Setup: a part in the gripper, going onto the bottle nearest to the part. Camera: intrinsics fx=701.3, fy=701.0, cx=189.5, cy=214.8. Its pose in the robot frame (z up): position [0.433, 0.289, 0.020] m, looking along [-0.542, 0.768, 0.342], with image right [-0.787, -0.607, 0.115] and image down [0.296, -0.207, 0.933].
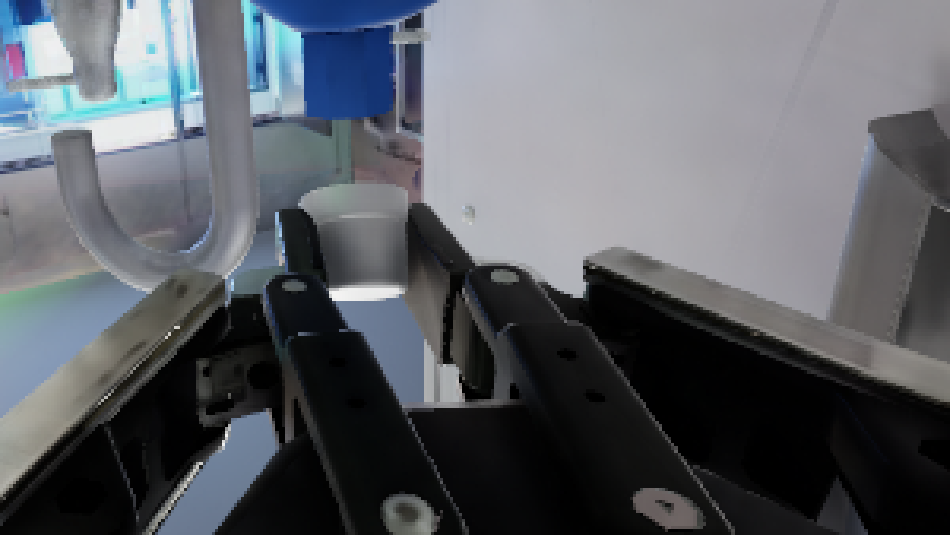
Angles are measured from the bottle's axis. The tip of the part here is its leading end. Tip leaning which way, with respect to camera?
Away from the camera.

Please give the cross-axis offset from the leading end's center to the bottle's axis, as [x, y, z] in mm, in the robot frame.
[0.3, -0.1, 0.0]

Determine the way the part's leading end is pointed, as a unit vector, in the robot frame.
[-0.42, 0.42, -0.80]

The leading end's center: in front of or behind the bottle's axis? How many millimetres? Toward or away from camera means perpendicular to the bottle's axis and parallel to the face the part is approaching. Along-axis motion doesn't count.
Hard to tell from this view: somewhere between 10.0 mm in front and 4.0 mm behind. A closer look or another angle would help.

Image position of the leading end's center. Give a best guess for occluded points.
[352, 198]

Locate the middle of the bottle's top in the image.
[348, 109]

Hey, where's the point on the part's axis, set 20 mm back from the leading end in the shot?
[359, 281]

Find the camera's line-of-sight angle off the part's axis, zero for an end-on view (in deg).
73°

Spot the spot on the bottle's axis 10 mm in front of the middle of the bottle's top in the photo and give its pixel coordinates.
[349, 151]

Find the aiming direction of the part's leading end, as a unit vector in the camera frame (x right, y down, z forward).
[-0.02, -0.96, 0.27]

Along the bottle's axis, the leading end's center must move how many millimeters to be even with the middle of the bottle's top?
21.6 mm

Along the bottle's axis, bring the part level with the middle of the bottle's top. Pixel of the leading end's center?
[349, 109]
